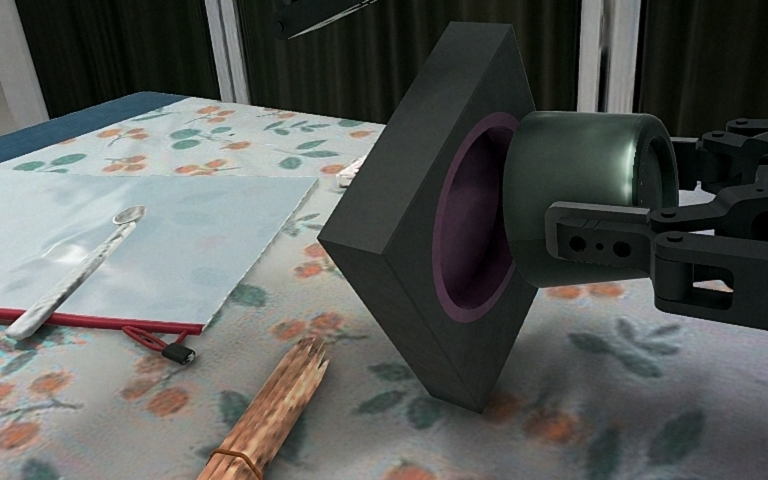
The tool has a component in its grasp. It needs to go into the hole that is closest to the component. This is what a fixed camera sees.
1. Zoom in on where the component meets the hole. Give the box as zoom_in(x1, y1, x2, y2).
zoom_in(320, 0, 720, 400)
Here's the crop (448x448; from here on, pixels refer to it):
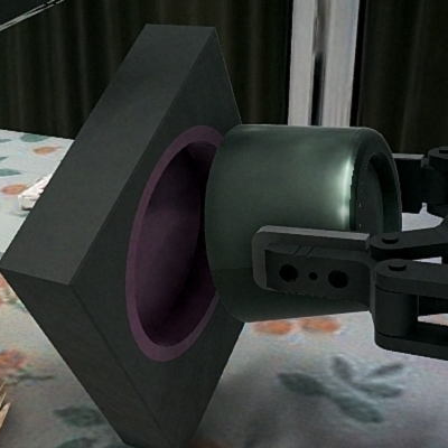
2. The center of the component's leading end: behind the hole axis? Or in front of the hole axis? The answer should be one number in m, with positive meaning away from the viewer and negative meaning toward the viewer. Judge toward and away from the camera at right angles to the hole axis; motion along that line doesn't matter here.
0.022
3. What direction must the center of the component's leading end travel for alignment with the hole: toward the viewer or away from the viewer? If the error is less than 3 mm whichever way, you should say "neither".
Toward
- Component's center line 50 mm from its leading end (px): x=380, y=219
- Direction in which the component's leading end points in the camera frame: [-0.81, 0.00, 0.59]
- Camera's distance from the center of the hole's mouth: 31.7 cm
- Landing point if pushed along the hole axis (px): x=217, y=218
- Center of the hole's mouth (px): x=188, y=245
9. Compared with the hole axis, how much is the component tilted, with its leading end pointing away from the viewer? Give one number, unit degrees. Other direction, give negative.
3.3
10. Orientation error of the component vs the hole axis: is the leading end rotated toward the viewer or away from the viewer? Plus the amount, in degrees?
Away, 3.3°
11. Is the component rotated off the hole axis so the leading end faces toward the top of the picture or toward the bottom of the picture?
Down
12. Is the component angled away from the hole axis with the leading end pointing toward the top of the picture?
No
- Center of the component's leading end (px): x=249, y=223
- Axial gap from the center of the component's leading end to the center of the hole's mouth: 0.014 m
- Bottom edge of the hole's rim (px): x=167, y=347
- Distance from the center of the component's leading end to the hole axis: 0.026 m
